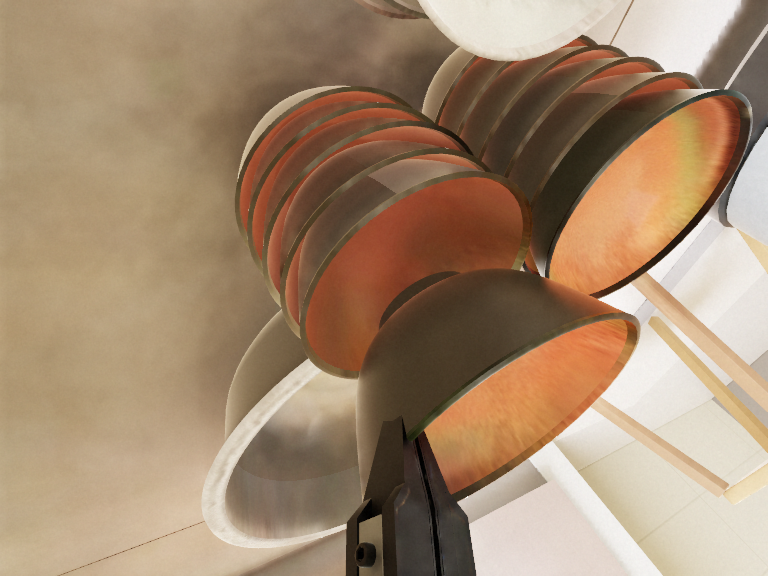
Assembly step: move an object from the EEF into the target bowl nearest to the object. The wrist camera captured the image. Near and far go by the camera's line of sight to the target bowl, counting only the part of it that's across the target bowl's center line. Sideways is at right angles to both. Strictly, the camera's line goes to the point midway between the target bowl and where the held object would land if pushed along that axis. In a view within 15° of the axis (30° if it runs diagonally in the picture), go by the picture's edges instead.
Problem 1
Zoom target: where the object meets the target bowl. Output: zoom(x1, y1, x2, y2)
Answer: zoom(190, 100, 660, 570)
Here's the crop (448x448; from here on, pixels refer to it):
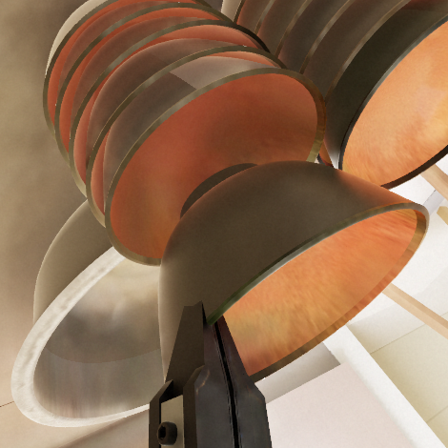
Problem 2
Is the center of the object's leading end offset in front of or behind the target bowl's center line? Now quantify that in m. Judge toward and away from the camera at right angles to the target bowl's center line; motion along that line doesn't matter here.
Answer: behind, 0.0052 m
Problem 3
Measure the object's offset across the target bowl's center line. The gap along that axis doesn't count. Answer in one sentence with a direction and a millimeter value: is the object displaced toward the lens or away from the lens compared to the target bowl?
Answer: It is displaced 5.2 mm away from the lens.
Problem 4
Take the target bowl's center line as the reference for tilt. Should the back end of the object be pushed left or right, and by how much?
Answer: Right, 2°
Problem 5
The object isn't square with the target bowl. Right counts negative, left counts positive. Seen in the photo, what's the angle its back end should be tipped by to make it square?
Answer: -2°
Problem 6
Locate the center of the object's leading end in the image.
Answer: (225, 201)
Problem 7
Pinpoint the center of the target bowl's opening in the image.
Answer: (224, 182)
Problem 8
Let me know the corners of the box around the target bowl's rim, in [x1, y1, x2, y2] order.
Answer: [111, 74, 322, 263]
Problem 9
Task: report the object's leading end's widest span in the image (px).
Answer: 102 px
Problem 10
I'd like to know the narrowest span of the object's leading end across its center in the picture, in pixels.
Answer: 54 px
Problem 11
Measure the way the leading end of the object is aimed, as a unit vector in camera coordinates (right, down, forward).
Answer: [-0.44, -0.66, 0.61]
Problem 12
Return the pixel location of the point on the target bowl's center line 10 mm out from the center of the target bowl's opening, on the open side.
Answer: (235, 196)
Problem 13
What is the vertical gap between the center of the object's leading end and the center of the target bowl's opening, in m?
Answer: 0.0055 m
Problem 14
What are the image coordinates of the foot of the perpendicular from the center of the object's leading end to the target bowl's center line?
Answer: (230, 190)
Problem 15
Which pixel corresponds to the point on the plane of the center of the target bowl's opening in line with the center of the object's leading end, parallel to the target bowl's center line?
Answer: (219, 194)
